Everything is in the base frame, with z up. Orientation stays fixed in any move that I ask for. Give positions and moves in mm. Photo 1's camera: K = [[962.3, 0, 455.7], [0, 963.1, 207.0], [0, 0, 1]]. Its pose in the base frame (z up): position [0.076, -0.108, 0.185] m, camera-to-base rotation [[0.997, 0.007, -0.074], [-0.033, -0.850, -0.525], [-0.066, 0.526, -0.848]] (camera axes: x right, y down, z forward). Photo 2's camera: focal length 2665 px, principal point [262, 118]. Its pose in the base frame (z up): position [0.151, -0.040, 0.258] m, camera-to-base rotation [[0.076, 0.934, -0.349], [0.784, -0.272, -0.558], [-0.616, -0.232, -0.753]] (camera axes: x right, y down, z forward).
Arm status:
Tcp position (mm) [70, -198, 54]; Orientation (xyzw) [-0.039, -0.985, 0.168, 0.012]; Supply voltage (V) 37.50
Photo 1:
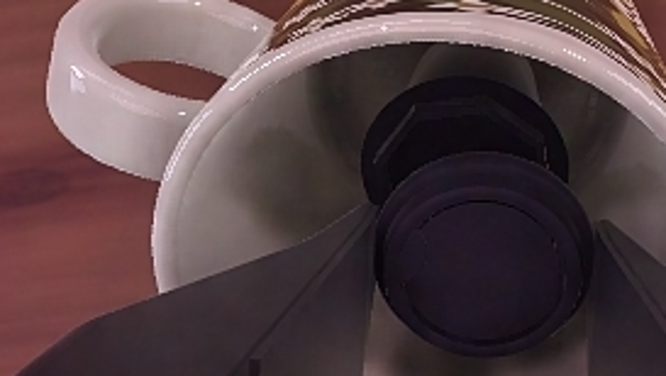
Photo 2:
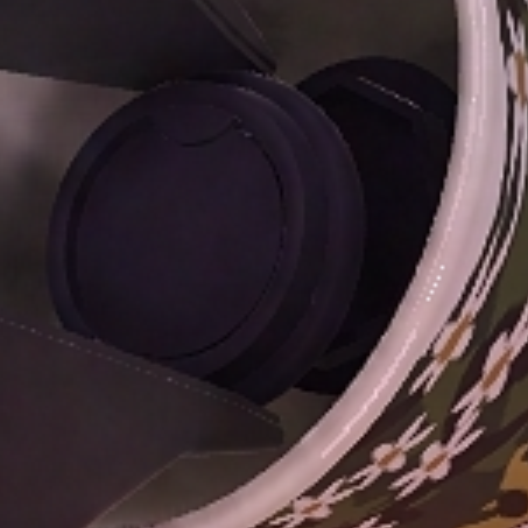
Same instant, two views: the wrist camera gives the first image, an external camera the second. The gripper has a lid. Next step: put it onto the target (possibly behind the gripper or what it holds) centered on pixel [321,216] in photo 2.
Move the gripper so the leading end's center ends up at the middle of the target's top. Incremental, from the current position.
[-4, 7, -10]
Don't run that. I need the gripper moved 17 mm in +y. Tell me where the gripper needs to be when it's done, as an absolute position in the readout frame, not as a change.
[70, -181, 54]
